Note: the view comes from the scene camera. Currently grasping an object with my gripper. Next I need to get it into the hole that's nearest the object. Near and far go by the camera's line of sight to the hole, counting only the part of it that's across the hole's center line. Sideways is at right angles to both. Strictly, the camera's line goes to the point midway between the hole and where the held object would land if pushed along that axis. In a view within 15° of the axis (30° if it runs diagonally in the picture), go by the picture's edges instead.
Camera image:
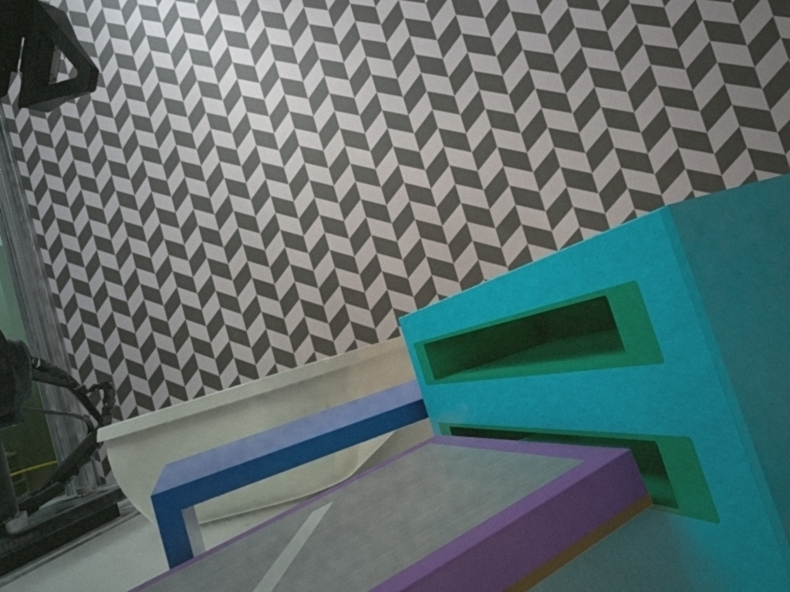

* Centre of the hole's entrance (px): [531, 455]
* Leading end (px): [516, 459]
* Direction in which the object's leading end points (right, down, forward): [0.86, -0.32, 0.40]
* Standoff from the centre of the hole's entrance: 2 mm
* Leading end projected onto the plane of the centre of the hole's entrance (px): [525, 455]
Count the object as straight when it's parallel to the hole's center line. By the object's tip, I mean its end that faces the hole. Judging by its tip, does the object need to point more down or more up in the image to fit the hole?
down
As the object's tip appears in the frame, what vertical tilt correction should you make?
Tip tilted down
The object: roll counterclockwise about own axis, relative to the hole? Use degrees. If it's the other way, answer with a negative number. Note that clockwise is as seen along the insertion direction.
0
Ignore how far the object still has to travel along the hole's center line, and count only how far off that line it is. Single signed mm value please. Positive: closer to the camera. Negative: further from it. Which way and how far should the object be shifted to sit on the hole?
2
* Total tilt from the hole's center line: 5 degrees
